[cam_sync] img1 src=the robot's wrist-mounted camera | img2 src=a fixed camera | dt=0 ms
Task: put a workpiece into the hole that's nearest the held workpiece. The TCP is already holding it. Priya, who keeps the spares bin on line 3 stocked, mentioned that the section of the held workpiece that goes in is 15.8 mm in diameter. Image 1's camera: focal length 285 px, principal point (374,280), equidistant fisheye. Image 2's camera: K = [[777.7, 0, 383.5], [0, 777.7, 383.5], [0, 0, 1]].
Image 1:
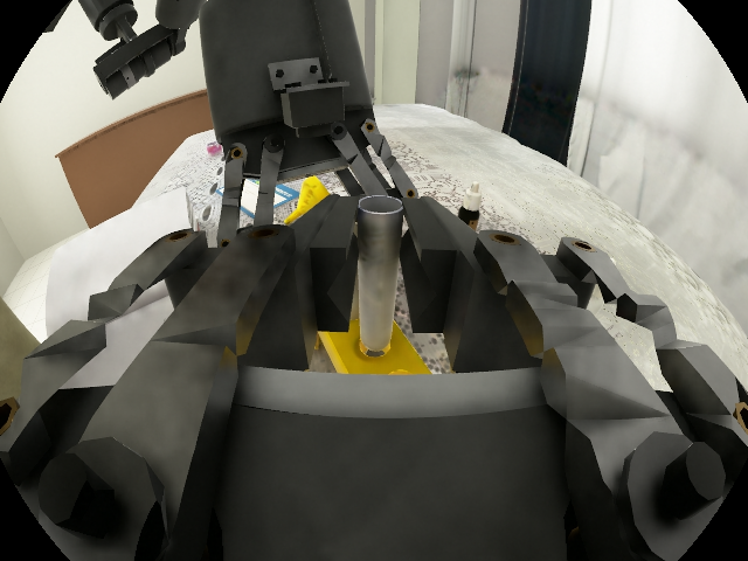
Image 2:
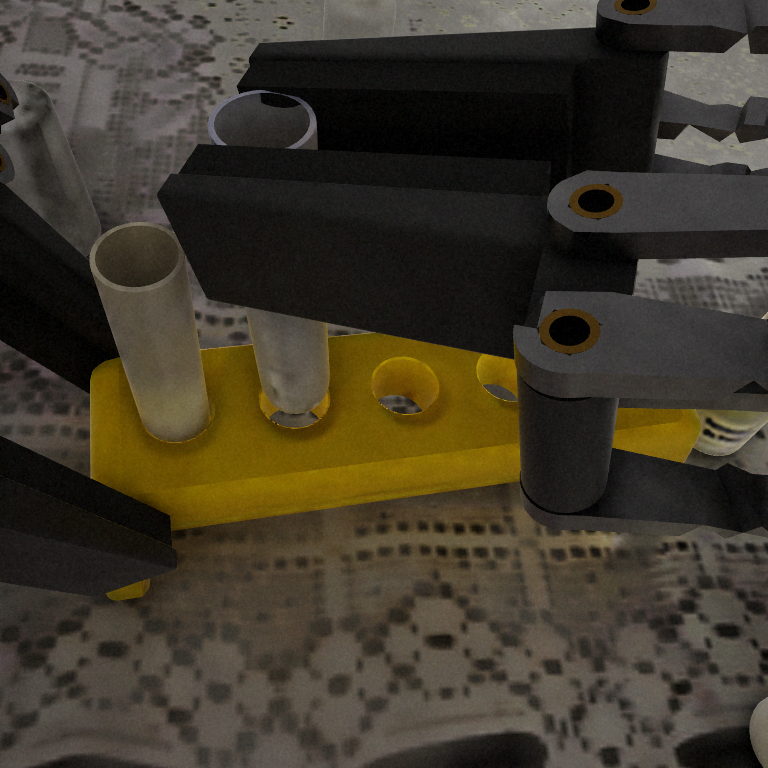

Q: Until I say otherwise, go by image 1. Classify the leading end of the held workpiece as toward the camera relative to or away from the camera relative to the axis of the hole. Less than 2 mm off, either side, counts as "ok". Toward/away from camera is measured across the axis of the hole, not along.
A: ok

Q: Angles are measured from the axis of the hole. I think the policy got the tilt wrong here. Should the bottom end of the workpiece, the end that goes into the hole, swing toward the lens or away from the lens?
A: away

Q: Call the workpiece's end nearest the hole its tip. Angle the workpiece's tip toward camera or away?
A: away
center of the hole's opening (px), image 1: (374,343)
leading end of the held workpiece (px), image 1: (375,342)
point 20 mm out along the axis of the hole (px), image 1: (375,320)
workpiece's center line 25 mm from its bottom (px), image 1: (376,308)
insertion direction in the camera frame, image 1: [-0.01, 0.72, 0.70]
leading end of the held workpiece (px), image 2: (297,393)
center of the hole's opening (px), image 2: (294,397)
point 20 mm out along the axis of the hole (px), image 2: (296,349)
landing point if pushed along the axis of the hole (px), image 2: (297,396)
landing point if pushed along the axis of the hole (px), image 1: (375,344)
